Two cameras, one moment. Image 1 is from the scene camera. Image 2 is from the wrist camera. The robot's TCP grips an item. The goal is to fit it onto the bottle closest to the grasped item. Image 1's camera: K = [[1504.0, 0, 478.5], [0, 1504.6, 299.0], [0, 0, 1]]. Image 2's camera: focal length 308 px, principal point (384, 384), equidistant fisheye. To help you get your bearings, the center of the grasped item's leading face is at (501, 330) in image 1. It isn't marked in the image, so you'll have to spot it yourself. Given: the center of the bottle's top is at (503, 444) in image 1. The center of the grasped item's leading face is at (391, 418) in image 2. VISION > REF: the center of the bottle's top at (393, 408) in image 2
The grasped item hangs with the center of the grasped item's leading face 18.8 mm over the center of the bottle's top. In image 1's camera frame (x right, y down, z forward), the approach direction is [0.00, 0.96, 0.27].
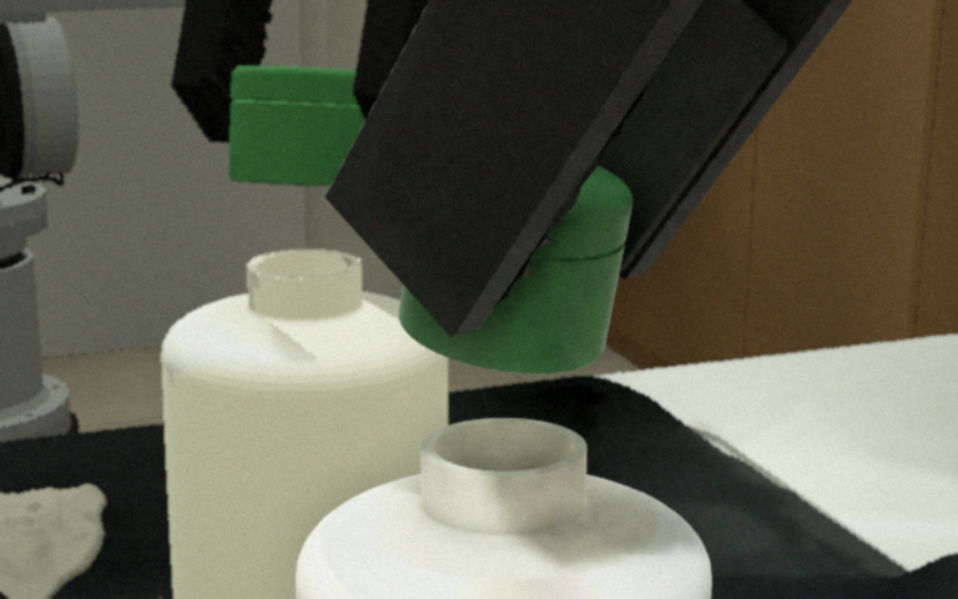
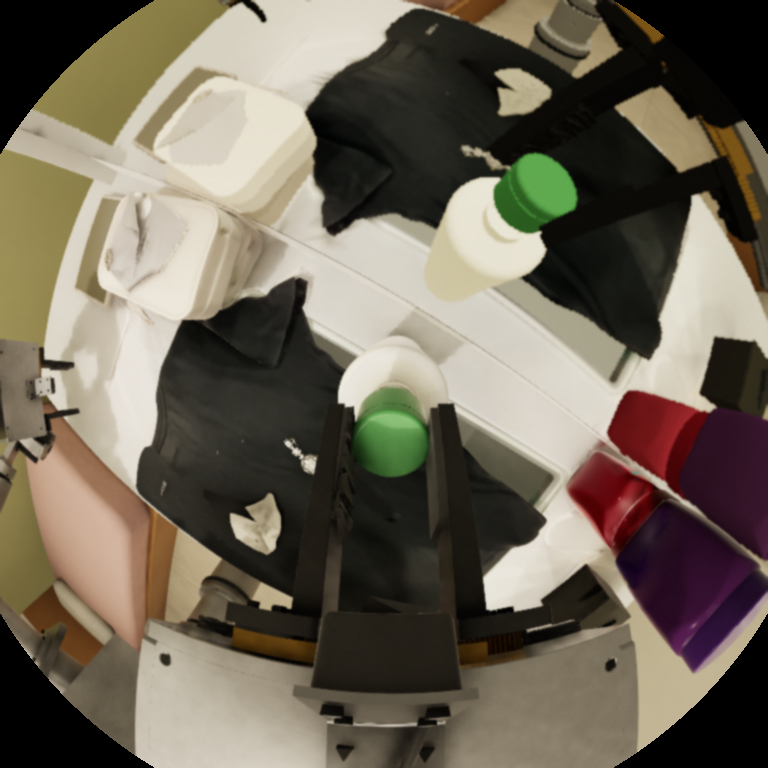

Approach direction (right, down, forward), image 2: [0.04, -0.18, 0.98]
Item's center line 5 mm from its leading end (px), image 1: (506, 300)
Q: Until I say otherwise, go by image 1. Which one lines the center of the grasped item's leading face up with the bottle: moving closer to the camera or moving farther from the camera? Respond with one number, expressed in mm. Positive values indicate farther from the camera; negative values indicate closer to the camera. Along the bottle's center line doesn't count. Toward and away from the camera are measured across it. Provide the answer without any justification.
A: 0.2
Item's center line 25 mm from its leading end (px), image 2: (390, 446)
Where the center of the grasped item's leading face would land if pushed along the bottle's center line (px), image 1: (500, 445)
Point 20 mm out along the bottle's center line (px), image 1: (504, 322)
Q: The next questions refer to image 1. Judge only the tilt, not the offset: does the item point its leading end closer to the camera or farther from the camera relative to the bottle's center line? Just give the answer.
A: Farther
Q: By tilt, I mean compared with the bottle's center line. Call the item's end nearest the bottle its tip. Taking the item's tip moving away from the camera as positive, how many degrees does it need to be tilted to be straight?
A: -5.7°
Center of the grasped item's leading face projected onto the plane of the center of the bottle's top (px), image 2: (392, 408)
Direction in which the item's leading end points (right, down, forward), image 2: [0.03, -0.35, 0.93]
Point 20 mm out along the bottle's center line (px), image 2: (392, 419)
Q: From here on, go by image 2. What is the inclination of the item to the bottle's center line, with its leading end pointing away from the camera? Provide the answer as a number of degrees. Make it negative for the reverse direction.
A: -10.1
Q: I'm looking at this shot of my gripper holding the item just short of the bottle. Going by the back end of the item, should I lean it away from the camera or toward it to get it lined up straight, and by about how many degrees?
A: Toward the camera, 10.1°
